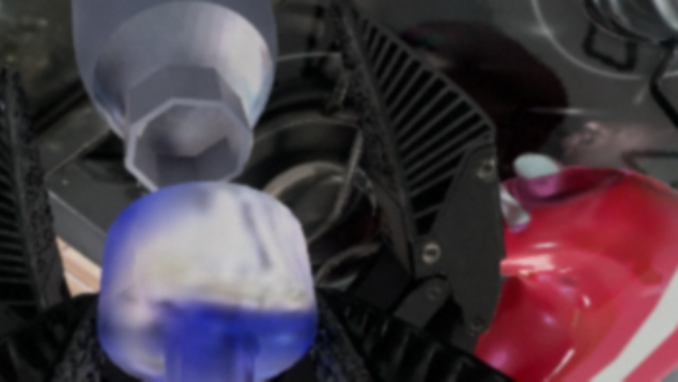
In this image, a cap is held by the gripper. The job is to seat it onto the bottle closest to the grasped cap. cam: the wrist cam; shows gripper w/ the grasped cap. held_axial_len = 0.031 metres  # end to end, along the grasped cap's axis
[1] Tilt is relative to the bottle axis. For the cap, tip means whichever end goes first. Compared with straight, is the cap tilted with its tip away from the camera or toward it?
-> It's tilted with its tip toward the camera.
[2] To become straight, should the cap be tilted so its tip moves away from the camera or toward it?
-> It should be tilted so its tip moves away from the camera.
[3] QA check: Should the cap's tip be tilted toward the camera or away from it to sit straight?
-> The tip should be tilted 5° away from the camera.
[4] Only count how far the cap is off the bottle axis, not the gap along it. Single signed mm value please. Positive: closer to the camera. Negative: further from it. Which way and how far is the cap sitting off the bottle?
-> 4.0
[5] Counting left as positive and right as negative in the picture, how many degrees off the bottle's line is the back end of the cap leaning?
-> 6°
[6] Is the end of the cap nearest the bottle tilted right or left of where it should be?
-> right
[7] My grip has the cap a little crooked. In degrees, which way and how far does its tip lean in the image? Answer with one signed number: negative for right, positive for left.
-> -6°
